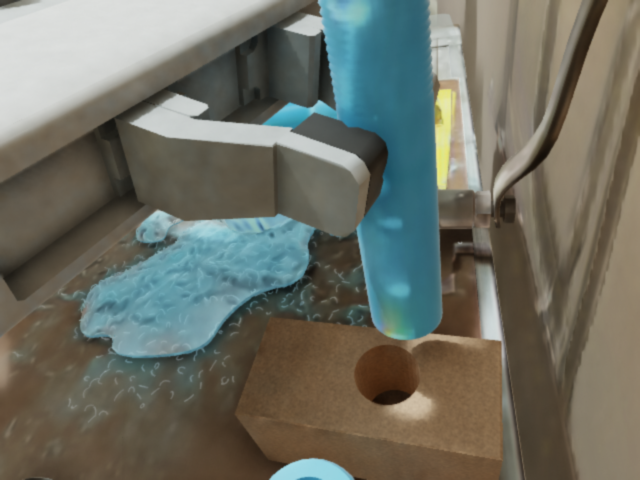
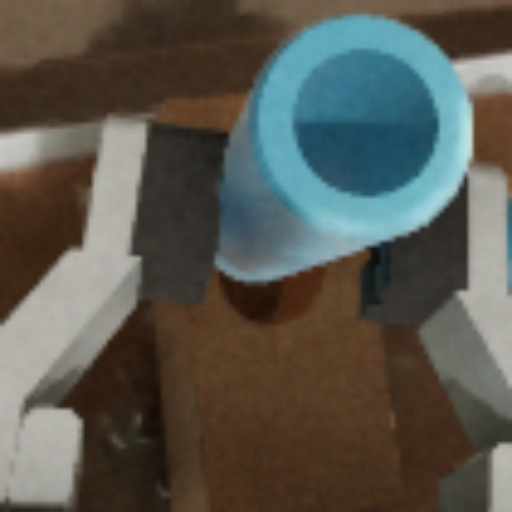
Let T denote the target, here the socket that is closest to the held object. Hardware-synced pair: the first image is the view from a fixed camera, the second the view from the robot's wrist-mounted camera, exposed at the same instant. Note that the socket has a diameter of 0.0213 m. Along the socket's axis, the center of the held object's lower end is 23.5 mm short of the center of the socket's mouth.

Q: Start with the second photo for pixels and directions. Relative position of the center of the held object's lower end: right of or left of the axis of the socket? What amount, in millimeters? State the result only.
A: 8.8 mm left
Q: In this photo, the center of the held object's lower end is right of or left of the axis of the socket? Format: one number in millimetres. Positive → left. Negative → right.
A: +8.8
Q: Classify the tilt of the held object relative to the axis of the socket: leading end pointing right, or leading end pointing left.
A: Right
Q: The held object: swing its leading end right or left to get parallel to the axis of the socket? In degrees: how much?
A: 8° left
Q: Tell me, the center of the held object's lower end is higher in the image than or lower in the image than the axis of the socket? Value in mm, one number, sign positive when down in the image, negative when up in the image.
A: -5.6
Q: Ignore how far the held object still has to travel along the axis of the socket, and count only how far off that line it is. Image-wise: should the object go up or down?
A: Down
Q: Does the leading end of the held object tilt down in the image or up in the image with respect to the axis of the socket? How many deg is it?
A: 3° up
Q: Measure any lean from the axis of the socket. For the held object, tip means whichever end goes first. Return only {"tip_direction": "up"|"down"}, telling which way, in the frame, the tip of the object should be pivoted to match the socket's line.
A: {"tip_direction": "down"}
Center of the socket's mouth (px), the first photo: (386, 373)
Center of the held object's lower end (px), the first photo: (406, 313)
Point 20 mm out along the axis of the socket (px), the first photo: (380, 340)
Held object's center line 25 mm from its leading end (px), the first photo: (399, 248)
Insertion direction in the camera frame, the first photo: [0.19, 0.69, 0.70]
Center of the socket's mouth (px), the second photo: (272, 269)
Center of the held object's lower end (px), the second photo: (257, 221)
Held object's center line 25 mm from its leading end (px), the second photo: (273, 207)
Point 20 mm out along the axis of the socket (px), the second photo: (300, 258)
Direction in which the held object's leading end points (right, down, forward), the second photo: [-0.23, 0.18, 0.96]
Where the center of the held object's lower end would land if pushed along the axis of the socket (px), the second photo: (229, 238)
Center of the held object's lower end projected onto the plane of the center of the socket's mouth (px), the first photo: (410, 354)
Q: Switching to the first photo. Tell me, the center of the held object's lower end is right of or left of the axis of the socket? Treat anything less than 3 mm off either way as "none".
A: Right
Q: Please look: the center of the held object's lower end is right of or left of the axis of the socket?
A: Right
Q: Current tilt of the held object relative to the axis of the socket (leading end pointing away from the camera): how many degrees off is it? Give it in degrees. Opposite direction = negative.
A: -8
